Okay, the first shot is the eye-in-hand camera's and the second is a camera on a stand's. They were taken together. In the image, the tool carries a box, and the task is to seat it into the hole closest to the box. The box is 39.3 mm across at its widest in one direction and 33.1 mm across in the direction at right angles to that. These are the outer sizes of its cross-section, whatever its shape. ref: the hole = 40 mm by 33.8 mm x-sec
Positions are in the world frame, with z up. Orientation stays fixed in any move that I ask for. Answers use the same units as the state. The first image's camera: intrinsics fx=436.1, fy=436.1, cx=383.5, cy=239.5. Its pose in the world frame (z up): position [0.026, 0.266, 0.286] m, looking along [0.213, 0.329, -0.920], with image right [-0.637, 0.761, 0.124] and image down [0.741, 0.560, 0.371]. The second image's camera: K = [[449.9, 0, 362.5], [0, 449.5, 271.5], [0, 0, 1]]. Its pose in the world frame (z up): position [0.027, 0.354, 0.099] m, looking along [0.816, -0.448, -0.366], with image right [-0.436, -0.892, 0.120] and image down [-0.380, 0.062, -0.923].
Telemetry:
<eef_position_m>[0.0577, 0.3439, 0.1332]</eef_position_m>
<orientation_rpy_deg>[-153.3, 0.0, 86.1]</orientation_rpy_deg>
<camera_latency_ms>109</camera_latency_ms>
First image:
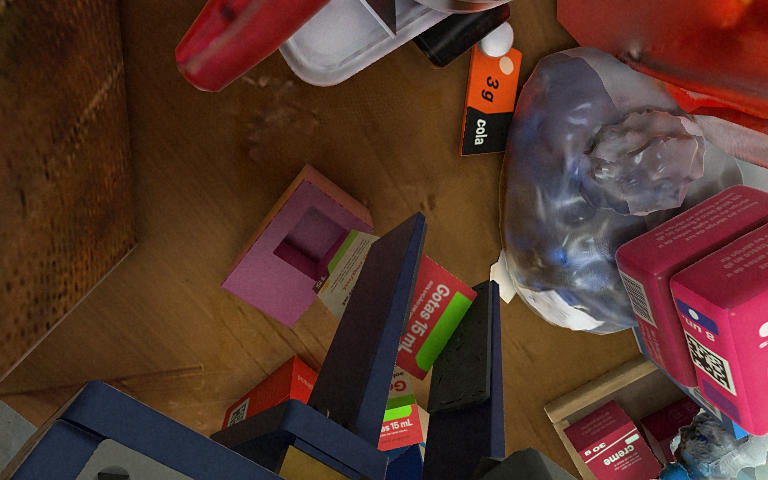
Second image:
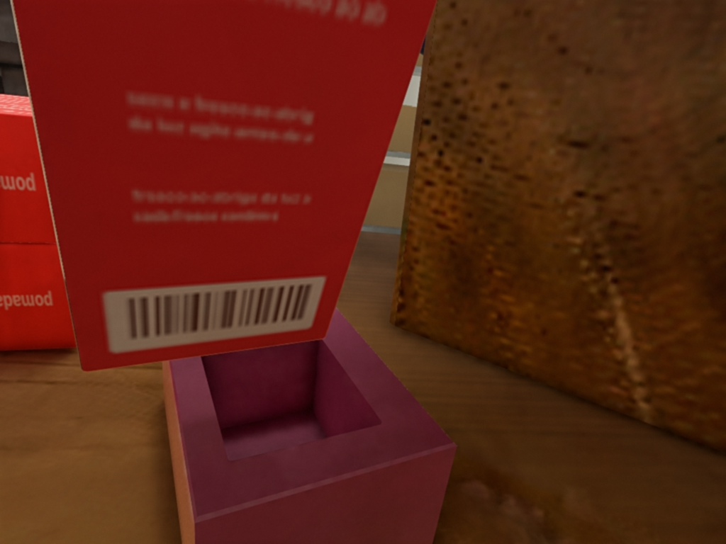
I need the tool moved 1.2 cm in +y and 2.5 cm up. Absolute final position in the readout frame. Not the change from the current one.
[0.0577, 0.3559, 0.1582]
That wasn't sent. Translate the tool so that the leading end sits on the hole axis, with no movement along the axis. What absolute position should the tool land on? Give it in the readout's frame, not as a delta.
[0.0701, 0.3231, 0.1332]
